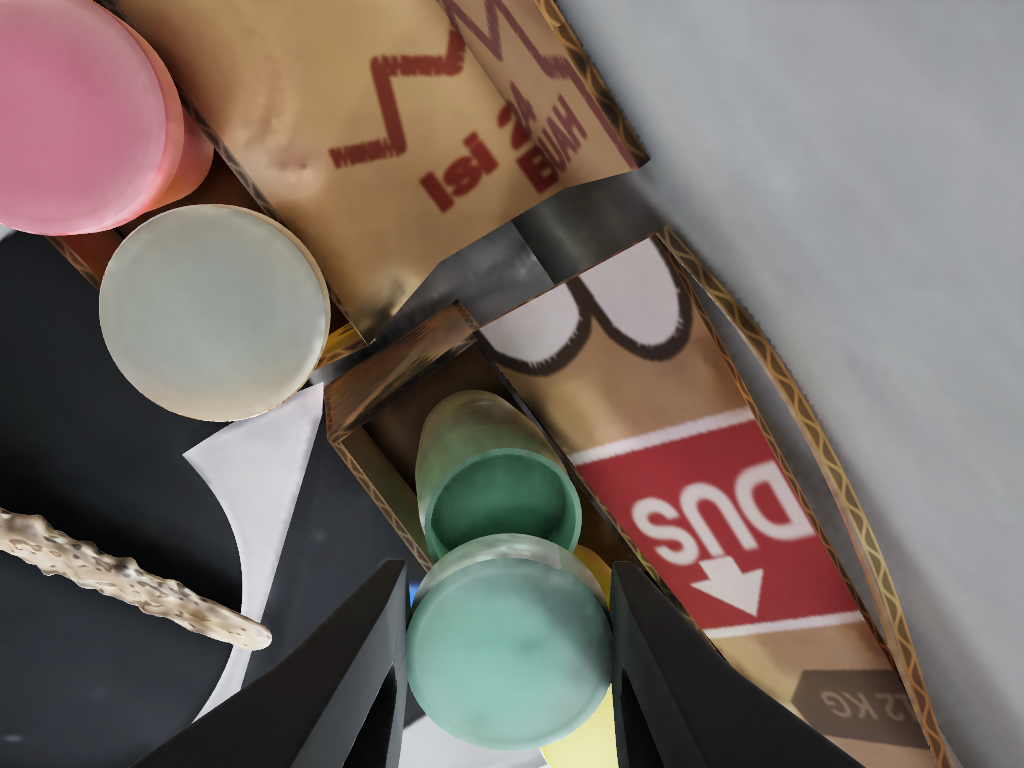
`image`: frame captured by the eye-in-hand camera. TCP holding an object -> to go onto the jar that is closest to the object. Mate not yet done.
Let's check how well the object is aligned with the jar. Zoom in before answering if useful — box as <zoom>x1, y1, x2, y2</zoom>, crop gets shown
<zoom>270, 218, 820, 768</zoom>
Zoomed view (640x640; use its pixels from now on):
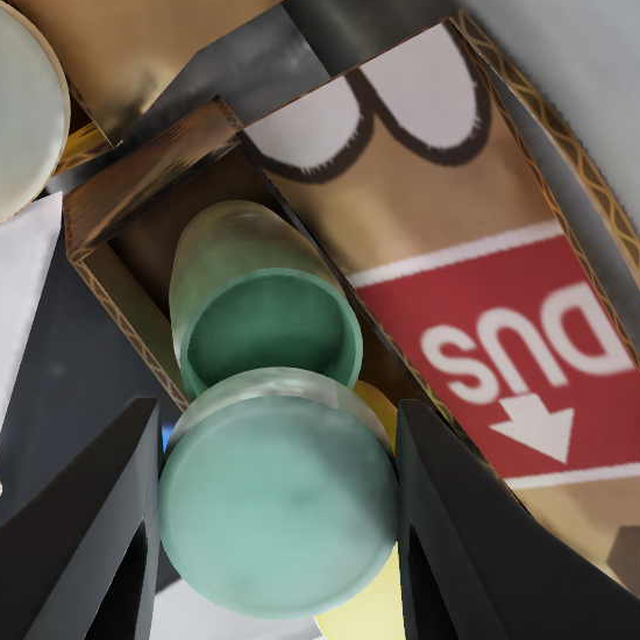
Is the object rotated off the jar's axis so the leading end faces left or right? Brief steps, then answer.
Leading end at (279, 476)
10 mm back along its center line: (278, 516)
If it were straight, that would be at (291, 518)
The difference has a component of 12.0 px left
At about 8.31 px/mm, that's 12.0 / 8.31 = 1.4 mm
Its tail end leans asin(1.4 / 10) = 8° that way, so its leading end points right
Answer: right
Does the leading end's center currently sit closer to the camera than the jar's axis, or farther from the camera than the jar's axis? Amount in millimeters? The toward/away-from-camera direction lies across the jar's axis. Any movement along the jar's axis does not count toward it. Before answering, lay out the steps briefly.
Leading end at (279, 476), jar at (272, 356)
Gap along the axis ≈ 7.3 mm
Pushed straight on, it lands at (270, 449)
Its miss has a component of 86.6 px farther from the camera
Scale that way ≈ 6.62 px/mm
Offset = 86.6 / 6.62 = 13.1 mm
Answer: farther, 13.1 mm
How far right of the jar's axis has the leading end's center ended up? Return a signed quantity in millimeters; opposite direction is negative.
-4.3
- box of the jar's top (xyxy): [179, 267, 362, 440]
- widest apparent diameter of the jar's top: 186 px
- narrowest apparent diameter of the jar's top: 170 px
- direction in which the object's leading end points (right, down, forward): [0.00, -0.19, 0.98]
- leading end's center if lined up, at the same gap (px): (281, 378)
